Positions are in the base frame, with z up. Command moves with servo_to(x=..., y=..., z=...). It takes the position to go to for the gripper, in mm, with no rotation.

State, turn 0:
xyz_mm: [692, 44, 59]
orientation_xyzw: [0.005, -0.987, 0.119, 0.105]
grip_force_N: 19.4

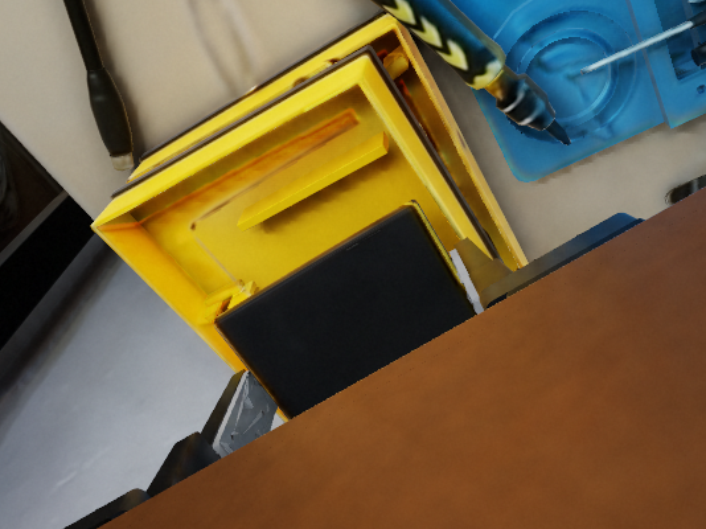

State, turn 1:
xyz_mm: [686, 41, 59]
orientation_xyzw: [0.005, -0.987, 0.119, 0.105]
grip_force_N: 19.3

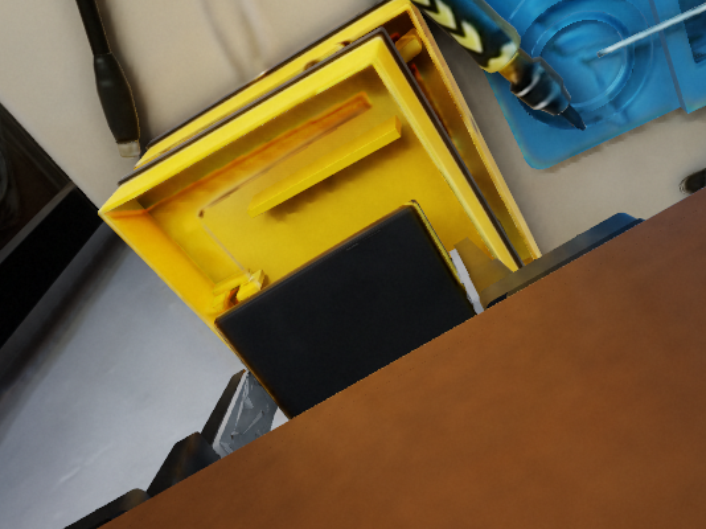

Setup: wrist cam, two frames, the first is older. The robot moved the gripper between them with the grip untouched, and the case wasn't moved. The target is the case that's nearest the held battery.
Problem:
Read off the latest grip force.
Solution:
19.3 N
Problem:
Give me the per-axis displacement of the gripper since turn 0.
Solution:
[-6, -3, 0]
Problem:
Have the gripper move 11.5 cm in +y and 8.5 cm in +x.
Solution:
servo_to(x=771, y=156, z=59)
